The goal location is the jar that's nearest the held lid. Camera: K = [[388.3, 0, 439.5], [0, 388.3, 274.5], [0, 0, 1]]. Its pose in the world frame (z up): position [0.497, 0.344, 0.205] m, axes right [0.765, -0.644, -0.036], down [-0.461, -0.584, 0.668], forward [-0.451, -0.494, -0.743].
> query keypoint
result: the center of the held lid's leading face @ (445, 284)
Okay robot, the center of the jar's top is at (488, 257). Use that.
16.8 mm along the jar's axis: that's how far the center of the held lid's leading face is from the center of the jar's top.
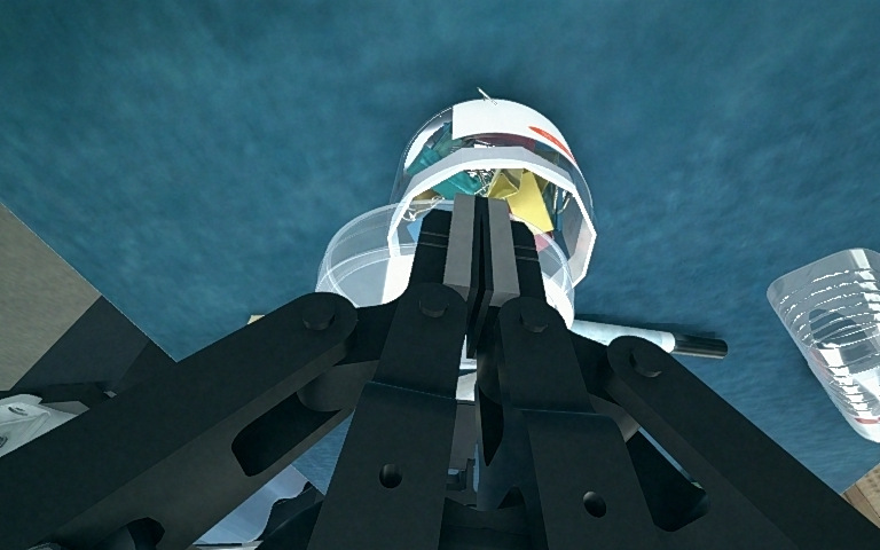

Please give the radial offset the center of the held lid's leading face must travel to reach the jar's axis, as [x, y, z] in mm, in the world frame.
[15.8, -11.2, 0.0]

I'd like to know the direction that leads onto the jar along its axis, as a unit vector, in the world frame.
[0.00, 0.00, -1.00]

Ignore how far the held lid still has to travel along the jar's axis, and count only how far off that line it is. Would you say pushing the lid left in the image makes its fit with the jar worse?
Yes

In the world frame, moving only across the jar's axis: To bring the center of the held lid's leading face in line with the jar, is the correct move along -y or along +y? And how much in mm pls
11.2 mm -y

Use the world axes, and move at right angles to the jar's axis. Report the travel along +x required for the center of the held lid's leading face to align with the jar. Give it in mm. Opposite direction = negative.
+15.8

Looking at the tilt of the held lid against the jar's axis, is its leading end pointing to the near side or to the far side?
near side

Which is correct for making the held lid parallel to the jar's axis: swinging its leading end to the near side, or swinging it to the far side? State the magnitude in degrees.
14 deg to the far side

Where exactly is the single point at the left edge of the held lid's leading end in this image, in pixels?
(330, 281)

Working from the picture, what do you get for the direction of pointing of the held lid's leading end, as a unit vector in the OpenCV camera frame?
[0.08, -0.83, 0.56]

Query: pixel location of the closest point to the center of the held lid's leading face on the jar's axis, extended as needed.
(491, 282)

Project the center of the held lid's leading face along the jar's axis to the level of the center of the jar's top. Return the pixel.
(446, 259)

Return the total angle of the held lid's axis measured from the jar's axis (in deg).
14
